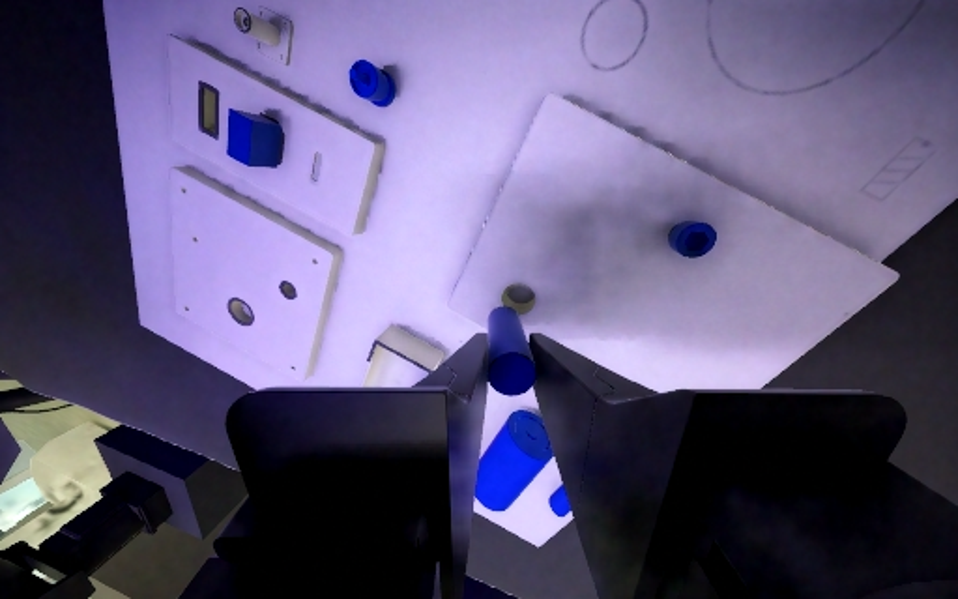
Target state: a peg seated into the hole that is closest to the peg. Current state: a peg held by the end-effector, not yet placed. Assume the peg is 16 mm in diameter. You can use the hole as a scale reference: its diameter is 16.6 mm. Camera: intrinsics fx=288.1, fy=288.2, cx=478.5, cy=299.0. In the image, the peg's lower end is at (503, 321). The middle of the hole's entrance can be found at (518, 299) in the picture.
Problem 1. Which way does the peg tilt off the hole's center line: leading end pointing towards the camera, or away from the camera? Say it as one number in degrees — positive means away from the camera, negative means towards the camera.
9
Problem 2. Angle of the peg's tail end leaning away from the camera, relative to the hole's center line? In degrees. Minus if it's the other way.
-9
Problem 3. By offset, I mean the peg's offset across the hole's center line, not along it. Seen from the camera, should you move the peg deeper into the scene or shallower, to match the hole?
Shallower
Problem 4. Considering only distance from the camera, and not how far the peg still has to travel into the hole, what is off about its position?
It is too far from the camera
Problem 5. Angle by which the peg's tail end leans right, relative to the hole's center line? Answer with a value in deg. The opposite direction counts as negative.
10
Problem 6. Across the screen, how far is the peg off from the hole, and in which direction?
3.8 mm to the left
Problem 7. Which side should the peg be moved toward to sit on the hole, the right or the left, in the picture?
right
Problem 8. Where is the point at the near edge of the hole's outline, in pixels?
(523, 284)
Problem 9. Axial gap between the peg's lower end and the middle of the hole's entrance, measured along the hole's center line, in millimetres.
8.8 mm
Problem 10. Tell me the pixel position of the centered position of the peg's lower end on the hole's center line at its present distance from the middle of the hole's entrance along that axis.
(516, 306)
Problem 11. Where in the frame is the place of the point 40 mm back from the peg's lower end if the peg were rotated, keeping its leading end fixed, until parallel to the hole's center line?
(487, 369)
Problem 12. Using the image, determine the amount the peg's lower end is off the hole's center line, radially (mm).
10.4 mm
